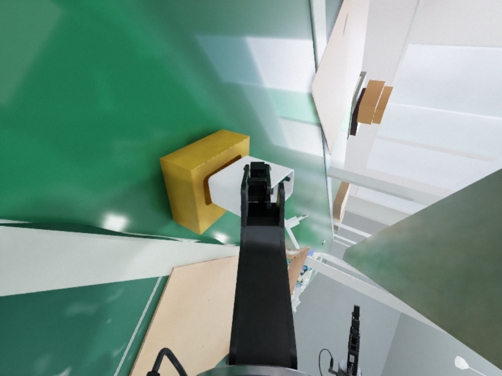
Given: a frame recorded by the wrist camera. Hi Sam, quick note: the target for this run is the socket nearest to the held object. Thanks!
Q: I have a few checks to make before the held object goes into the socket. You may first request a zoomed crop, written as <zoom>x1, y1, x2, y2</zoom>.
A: <zoom>170, 120, 290, 240</zoom>
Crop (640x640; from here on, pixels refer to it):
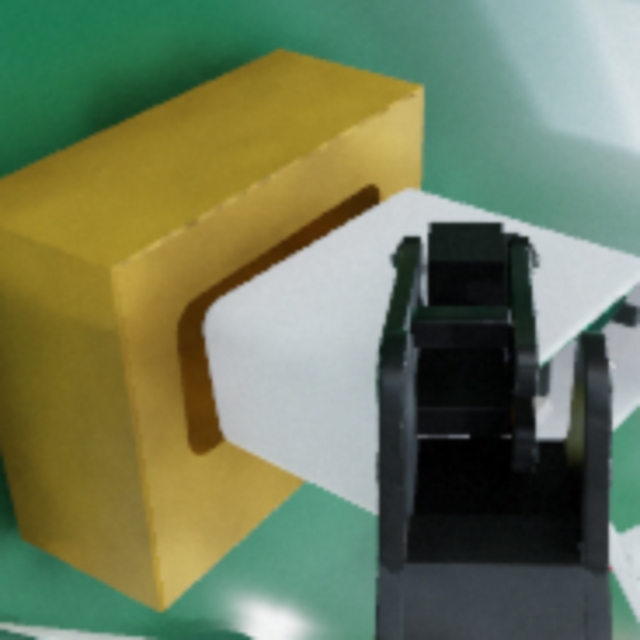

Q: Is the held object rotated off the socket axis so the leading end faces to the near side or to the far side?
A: far side

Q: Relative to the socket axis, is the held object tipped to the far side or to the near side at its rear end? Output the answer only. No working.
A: near side

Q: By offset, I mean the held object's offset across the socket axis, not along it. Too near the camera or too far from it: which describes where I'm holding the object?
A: Too near the camera.

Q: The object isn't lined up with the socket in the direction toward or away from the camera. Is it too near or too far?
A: Too near
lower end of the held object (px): (321, 308)
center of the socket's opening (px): (291, 313)
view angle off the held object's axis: 53°
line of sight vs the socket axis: 58°
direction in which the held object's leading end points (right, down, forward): [-0.79, -0.31, 0.52]
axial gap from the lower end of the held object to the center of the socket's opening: 7.2 mm
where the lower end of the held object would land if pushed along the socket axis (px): (291, 296)
